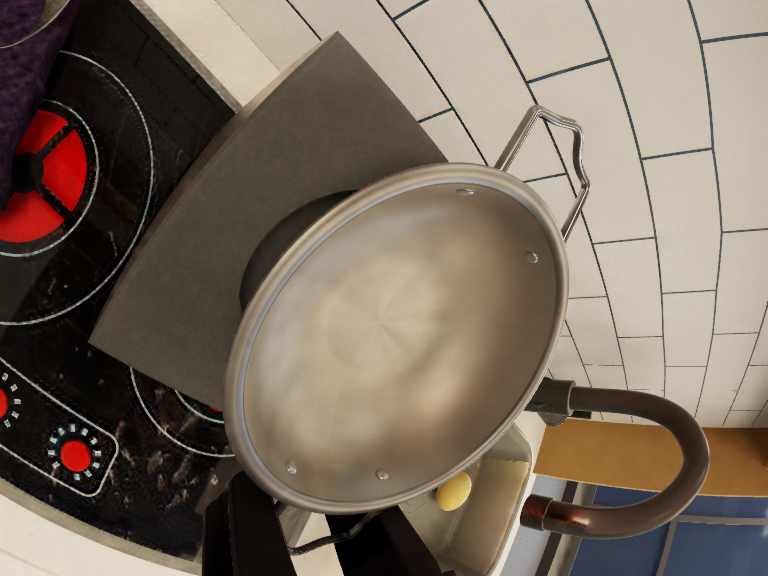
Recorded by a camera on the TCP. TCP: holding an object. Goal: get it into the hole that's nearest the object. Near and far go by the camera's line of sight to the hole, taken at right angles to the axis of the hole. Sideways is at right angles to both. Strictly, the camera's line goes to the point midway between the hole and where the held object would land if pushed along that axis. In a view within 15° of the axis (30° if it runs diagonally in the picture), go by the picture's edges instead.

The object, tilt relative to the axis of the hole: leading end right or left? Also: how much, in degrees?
Left, 11 degrees
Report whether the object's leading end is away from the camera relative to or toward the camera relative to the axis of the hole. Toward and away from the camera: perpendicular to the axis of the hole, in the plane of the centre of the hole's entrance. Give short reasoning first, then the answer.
Leading end at x=378, y=321, hole at x=355, y=301
Gap along the axis ≈ 16.4 mm
Pushed straight in, it lands at x=362, y=292
Its miss has a component of 4.5 px toward the camera
Scale that way ≈ 2.4 px/mm
Offset = 4.5 / 2.4 = 1.9 mm
So: Toward
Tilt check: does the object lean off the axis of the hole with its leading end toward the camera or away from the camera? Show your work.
If it were straight, the object would be seen about 42° from end-on
It's seen about 40° from end-on
Its rear end leans 42 - 40 = 2° toward the camera, so its leading end points away from the camera
So: Away
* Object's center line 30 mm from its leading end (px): x=436, y=376
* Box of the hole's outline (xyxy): [239, 189, 457, 384]
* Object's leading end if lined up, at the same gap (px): x=370, y=330
